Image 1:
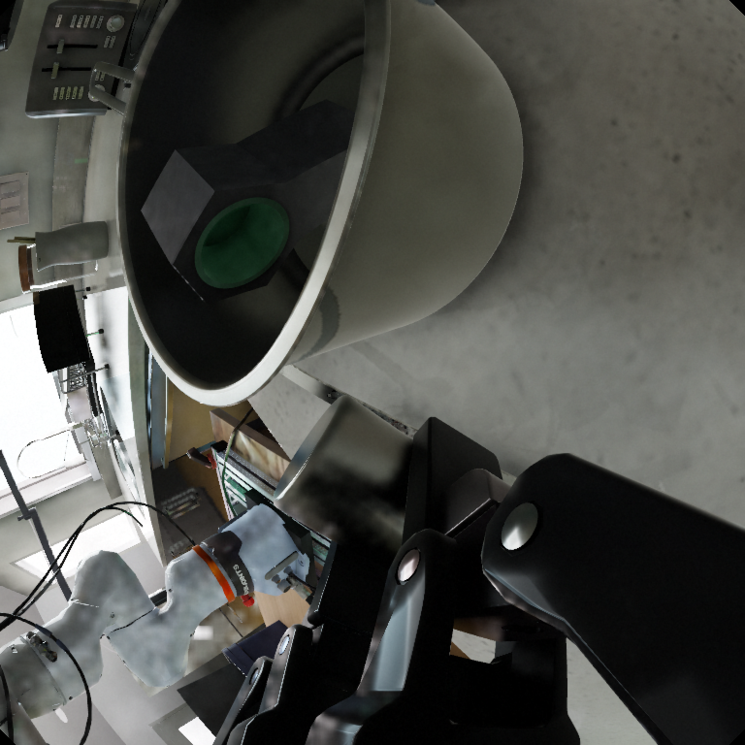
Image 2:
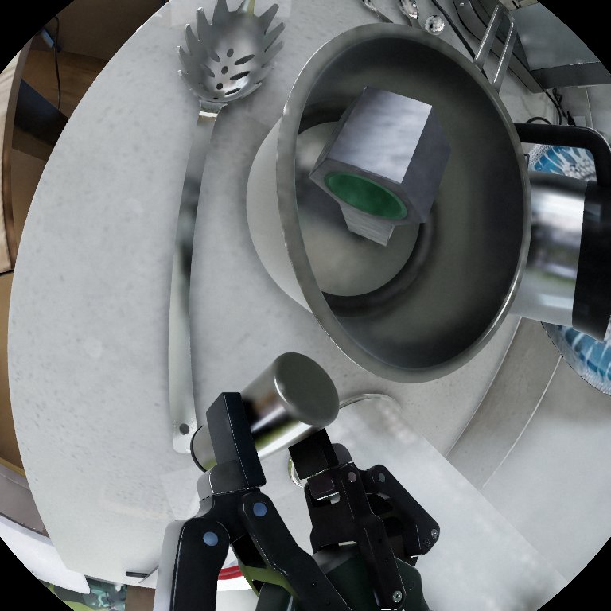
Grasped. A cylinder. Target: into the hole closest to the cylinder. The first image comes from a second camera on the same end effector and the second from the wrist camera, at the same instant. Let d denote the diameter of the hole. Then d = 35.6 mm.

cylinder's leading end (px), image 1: (305, 447)
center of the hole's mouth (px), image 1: (244, 245)
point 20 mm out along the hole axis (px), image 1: (270, 275)
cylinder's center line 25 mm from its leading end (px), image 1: (391, 501)
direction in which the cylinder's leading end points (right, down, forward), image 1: [-0.81, -0.58, -0.14]
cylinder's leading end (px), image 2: (310, 385)
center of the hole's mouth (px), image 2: (364, 197)
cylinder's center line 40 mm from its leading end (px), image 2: (253, 426)
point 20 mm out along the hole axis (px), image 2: (347, 235)
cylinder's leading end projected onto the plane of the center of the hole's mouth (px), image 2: (403, 188)
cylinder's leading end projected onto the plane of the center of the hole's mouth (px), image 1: (174, 258)

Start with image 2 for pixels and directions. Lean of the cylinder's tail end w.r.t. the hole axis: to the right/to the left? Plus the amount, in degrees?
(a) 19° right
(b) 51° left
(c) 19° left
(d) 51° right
c

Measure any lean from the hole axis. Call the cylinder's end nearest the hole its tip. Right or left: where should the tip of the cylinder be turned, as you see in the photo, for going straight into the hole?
left

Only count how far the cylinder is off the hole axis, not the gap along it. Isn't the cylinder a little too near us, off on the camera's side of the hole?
Yes

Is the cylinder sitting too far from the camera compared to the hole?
No

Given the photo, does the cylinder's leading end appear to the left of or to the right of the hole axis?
right

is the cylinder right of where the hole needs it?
yes

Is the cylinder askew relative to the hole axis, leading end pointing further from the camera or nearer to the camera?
nearer

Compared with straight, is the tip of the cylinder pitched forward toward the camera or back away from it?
The tip is pitched forward toward the camera.

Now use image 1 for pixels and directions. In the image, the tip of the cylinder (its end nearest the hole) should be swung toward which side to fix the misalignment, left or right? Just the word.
right

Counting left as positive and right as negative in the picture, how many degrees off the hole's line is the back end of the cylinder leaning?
-15°
